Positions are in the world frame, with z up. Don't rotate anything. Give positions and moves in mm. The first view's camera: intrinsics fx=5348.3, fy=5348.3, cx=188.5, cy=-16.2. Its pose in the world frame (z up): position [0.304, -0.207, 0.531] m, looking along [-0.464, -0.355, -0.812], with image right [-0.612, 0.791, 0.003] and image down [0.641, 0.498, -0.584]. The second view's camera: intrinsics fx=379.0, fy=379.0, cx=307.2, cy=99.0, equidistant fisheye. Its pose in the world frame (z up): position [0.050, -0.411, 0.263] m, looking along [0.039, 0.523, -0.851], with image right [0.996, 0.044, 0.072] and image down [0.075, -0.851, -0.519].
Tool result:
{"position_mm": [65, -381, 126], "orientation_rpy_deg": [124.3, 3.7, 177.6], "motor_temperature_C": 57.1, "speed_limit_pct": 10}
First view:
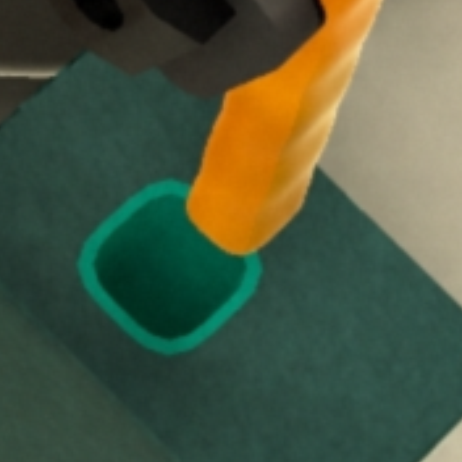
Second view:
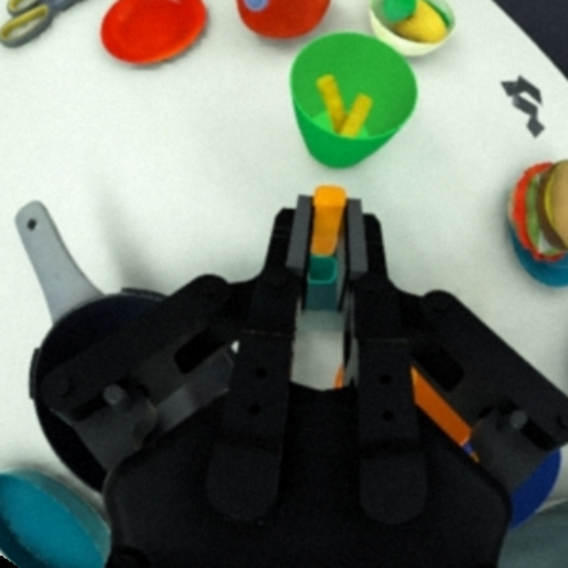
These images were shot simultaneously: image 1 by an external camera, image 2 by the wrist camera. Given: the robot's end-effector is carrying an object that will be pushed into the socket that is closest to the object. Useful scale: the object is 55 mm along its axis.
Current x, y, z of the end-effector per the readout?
[65, -381, 126]
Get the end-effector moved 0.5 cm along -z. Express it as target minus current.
[0, 0, -5]
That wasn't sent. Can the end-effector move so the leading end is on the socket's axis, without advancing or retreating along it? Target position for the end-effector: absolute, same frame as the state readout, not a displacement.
[63, -383, 127]
